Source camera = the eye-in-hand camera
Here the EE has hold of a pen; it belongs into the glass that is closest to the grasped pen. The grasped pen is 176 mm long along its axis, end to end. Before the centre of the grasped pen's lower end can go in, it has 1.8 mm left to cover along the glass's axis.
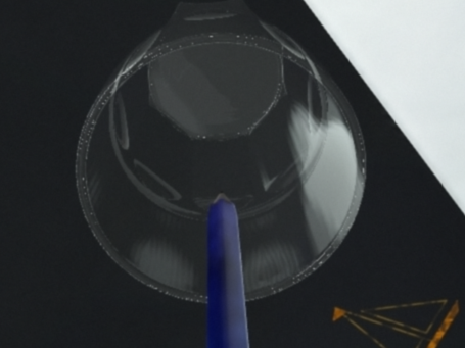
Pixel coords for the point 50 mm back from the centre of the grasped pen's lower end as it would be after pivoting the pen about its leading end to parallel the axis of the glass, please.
(226, 281)

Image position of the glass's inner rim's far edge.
(226, 297)

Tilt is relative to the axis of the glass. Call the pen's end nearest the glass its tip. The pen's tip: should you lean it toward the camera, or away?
toward

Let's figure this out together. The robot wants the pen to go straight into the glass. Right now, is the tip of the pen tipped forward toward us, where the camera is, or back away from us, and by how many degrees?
Back away from us, 3 degrees.

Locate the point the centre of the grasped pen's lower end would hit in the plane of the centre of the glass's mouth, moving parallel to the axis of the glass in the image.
(221, 189)

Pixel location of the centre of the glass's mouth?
(220, 179)

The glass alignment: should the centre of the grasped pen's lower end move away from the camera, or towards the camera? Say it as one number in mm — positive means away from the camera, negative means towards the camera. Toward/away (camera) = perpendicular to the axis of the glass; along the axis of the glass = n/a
-3

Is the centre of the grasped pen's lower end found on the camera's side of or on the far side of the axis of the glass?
far side

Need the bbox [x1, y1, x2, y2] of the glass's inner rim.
[85, 42, 357, 296]

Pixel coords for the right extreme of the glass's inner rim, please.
(358, 172)

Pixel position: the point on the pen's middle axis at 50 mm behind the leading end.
(224, 269)

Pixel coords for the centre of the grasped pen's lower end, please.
(221, 191)

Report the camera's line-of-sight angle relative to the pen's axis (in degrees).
19°

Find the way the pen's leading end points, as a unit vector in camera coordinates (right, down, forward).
[0.02, -0.37, 0.93]
